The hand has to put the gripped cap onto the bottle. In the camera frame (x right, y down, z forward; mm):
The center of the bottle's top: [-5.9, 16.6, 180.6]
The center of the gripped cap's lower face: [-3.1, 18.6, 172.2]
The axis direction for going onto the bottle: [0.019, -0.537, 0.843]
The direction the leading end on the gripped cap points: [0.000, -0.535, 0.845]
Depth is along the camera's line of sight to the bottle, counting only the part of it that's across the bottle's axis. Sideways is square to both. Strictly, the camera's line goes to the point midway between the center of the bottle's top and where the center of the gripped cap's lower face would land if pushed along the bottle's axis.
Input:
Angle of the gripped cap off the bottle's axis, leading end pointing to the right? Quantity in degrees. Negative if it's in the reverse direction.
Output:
-1

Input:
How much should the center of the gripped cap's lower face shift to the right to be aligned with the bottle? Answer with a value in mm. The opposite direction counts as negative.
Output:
-2.7

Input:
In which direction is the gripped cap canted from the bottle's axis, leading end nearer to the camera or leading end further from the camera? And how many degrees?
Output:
0°

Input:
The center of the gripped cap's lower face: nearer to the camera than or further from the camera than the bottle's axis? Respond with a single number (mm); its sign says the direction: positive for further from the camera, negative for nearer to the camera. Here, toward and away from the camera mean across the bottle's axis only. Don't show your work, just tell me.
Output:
-3.0
